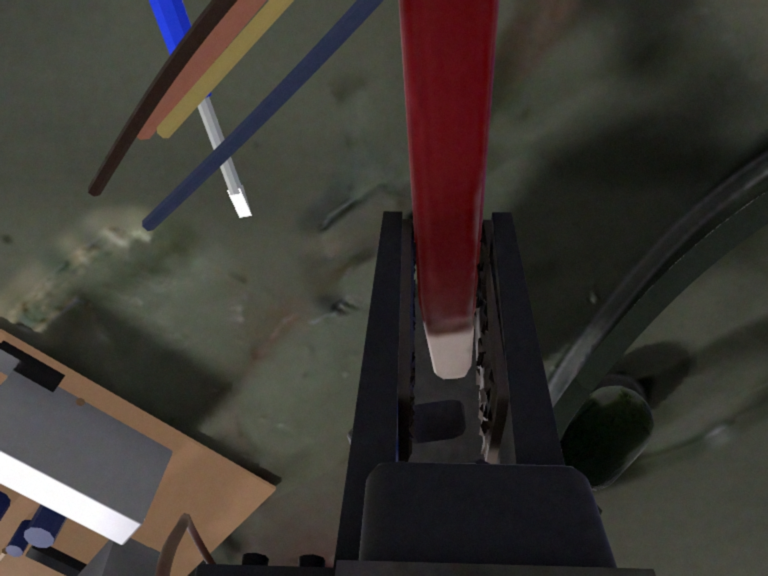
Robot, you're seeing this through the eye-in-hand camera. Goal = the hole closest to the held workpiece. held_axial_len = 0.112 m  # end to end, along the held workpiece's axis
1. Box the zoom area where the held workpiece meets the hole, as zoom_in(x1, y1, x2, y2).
zoom_in(250, 140, 580, 470)
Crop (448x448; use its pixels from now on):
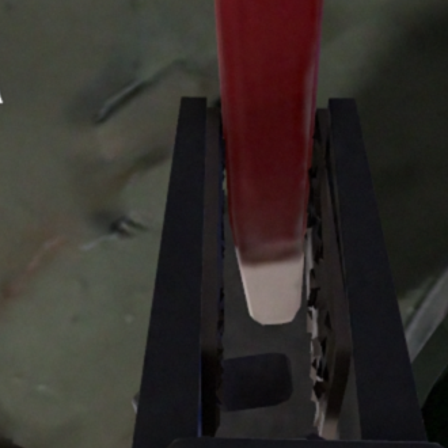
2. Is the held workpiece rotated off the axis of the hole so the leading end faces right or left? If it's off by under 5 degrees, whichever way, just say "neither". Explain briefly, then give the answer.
Leading end at (272, 307)
50 mm back along its center line: (267, 49)
If it were straight, that would be at (216, 51)
The difference has a component of 48.8 px right
At about 6.54 px/mm, that's 48.8 / 6.54 = 7.5 mm
Its back end leans asin(7.5 / 50) = 9° that way, so its leading end points left
So: left
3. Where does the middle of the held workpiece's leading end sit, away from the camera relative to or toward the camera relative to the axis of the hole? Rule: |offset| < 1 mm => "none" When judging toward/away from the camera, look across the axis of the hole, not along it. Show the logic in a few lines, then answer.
Leading end at (272, 307), hole at (250, 381)
Gap along the axis ≈ 17.2 mm
Pushed straight in, it lands at (288, 379)
Its miss has a component of 6.1 px toward the camera
Scale that way ≈ 3.5 px/mm
Offset = 6.1 / 3.5 = 1.7 mm
So: toward
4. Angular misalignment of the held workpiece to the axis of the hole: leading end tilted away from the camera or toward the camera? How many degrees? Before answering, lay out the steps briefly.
If it were straight, the held workpiece would be seen about 53° from end-on
It's seen about 51° from end-on
Its back end leans 53 - 51 = 2° toward the camera, so its leading end points away from the camera
So: away, 2 degrees
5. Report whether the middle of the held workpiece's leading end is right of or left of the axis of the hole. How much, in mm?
right, 7.0 mm
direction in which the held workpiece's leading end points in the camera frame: [0.07, 0.84, 0.53]
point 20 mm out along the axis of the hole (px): (230, 297)
